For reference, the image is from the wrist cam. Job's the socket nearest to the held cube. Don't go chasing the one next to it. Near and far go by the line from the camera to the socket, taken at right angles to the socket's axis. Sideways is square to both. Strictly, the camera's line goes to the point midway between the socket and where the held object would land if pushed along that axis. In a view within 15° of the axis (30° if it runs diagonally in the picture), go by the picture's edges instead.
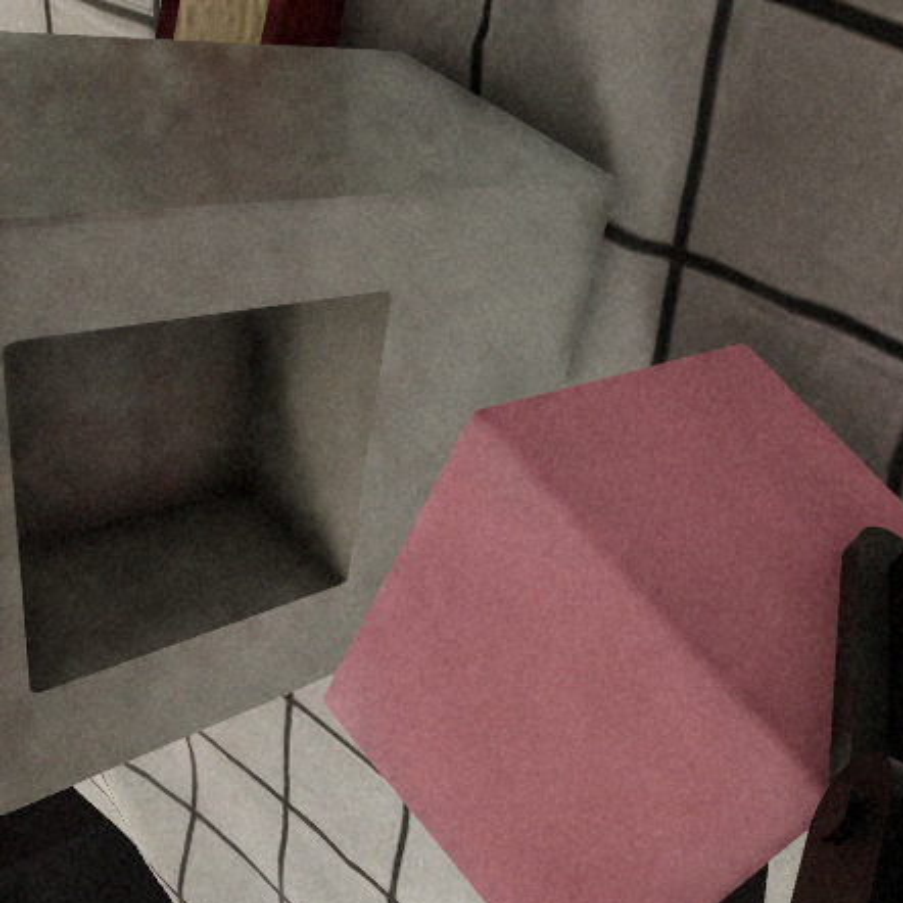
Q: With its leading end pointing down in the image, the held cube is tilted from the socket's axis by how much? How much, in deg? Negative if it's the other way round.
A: -8.8
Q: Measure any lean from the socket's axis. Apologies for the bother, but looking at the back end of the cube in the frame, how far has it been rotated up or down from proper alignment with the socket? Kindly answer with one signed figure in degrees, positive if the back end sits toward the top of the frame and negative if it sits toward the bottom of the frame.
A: -8.8°
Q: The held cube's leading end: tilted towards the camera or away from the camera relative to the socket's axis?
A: Towards
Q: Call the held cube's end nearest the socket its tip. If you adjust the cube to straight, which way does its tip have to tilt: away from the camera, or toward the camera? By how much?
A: Away from the camera, 11.9 degrees
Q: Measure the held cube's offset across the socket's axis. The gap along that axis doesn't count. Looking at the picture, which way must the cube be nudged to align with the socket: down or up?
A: Down
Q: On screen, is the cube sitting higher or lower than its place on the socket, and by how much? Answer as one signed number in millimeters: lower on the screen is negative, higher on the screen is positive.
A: +24.5 mm
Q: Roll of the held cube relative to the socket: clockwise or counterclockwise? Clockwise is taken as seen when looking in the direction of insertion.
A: Clockwise
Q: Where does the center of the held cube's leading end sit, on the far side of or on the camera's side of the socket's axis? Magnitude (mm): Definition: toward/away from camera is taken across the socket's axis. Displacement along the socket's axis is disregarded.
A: 0.0 mm
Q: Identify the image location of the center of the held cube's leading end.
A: (533, 515)
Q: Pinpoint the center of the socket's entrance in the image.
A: (213, 489)
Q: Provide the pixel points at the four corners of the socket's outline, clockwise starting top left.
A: (2, 343), (393, 288), (347, 582), (28, 697)
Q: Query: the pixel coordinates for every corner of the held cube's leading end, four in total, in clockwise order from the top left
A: (469, 404), (746, 335), (571, 582), (313, 701)
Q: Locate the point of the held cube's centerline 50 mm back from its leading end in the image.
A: (801, 820)
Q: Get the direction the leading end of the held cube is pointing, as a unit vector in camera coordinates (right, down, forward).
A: [-0.65, -0.74, 0.17]
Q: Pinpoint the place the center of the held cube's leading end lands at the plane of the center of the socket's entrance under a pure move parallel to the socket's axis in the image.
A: (332, 356)
